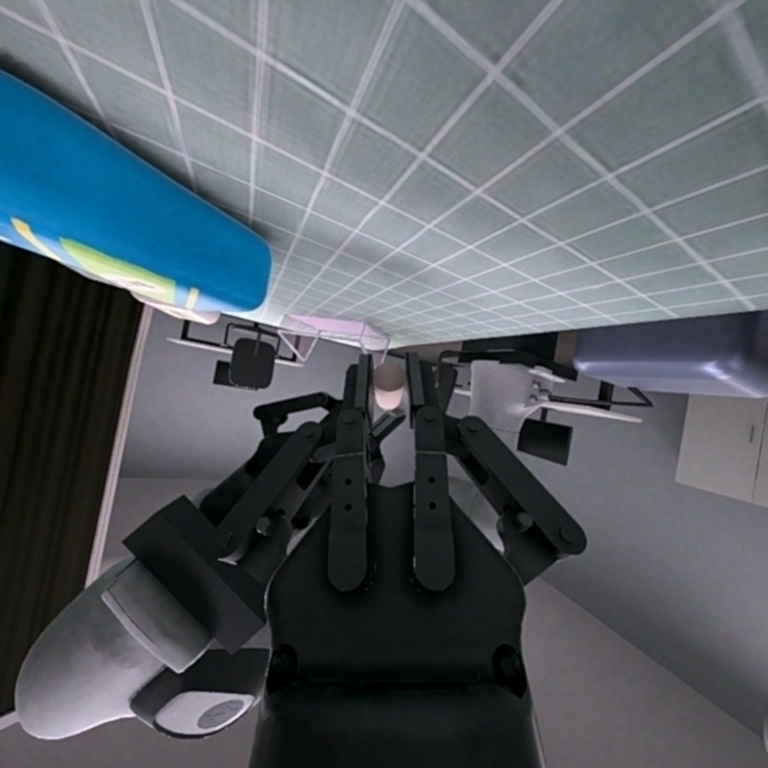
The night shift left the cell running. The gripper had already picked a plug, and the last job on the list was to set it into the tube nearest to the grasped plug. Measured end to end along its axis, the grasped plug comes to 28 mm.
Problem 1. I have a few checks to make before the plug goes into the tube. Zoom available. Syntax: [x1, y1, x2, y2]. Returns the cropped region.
[350, 370, 450, 470]
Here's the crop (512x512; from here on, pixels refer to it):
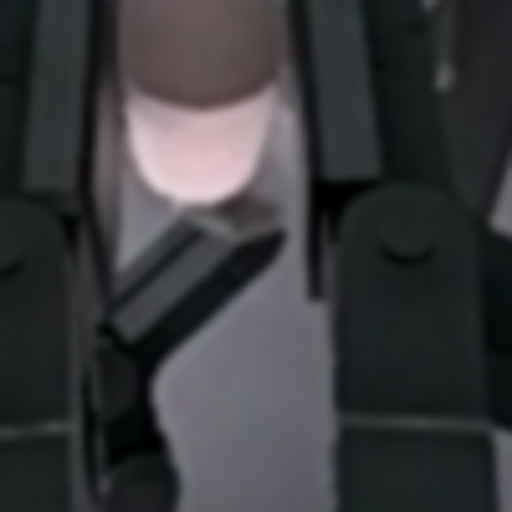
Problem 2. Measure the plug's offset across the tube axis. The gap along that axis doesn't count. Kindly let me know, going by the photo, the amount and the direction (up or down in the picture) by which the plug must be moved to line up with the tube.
Down, 2.4 mm
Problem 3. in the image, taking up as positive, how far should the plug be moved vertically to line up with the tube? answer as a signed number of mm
-2.4 mm
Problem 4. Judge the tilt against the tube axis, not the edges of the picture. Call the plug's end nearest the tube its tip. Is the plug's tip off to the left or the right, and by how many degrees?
The right, 4°
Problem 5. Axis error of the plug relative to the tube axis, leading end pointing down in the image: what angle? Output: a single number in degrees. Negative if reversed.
31
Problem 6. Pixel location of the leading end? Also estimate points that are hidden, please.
[197, 148]
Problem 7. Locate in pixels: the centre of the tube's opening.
[240, 164]
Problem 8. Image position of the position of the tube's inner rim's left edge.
[175, 164]
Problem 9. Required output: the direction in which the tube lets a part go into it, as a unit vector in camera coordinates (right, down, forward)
[-0.09, 0.00, 1.00]
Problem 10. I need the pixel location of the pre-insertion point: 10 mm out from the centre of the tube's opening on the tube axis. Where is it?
[251, 169]
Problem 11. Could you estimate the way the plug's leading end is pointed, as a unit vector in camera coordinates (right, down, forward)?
[0.00, 0.51, 0.86]
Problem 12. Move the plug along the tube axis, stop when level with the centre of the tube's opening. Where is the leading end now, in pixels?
[192, 146]
